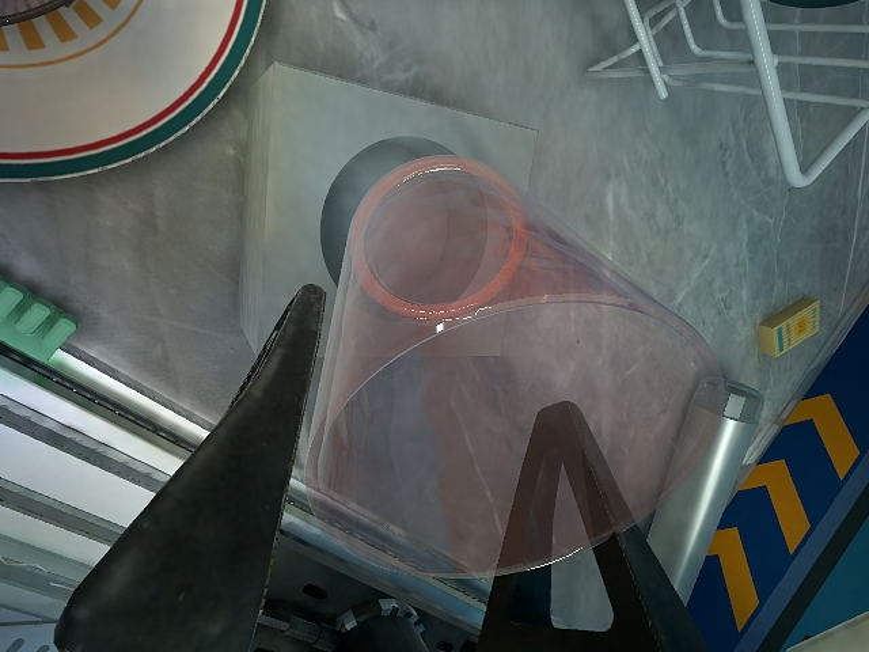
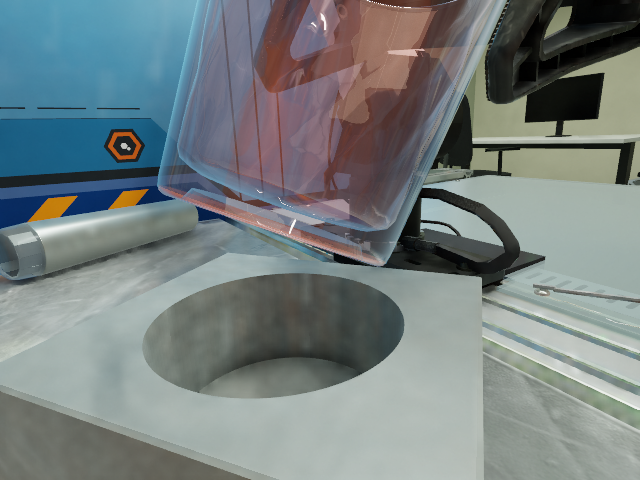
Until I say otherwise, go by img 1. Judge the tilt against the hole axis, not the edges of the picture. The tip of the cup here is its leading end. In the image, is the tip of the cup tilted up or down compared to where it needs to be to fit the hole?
up

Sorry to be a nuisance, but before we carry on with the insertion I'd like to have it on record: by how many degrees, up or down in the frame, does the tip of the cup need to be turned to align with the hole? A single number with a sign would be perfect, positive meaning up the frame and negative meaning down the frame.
-24°

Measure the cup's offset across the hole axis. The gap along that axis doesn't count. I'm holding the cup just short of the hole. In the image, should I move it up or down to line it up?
up

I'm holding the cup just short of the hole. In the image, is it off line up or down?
down

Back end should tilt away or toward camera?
away
